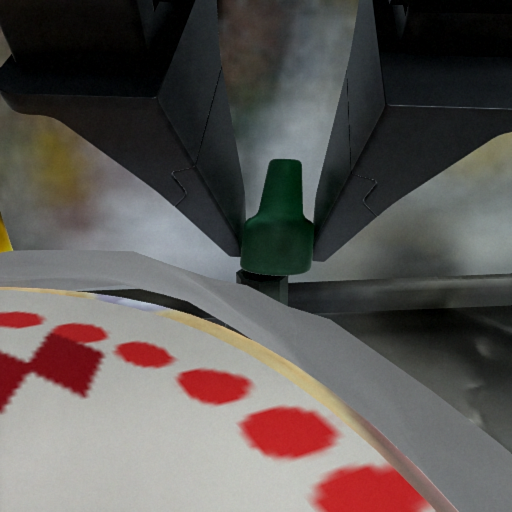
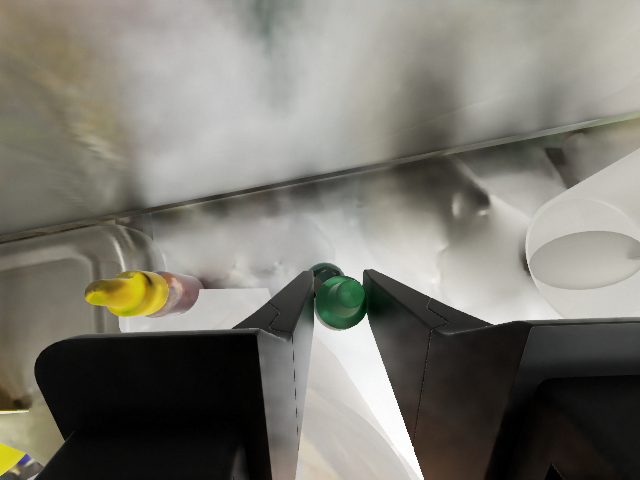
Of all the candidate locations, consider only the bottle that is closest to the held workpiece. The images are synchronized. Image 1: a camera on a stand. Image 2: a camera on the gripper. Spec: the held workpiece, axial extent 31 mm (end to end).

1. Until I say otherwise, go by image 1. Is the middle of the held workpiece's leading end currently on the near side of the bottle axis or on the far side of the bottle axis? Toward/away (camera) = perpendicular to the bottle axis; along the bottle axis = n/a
near side
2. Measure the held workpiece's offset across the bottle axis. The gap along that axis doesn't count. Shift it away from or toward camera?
Away
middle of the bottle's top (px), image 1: x=261, y=273
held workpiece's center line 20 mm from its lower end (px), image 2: x=342, y=297
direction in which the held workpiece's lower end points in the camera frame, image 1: [-0.04, 0.98, 0.17]
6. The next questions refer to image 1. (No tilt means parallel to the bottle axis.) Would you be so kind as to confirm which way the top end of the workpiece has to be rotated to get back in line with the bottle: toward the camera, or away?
Toward
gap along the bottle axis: 5 mm
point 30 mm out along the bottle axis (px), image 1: x=261, y=175
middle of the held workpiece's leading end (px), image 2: x=338, y=305
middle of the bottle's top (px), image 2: x=326, y=284
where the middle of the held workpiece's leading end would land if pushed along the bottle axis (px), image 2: x=337, y=304
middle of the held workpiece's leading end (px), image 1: x=275, y=269
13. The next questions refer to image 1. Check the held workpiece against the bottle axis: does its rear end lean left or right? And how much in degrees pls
right, 2°
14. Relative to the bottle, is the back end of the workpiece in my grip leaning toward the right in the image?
Yes
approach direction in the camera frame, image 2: [0.00, 0.18, 0.98]
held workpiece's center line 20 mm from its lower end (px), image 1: x=278, y=198
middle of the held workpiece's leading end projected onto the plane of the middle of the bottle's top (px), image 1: x=275, y=285
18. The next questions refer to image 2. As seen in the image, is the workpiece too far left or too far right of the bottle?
Too far right
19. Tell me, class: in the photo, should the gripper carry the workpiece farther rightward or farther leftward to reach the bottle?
It should carry it farther leftward.
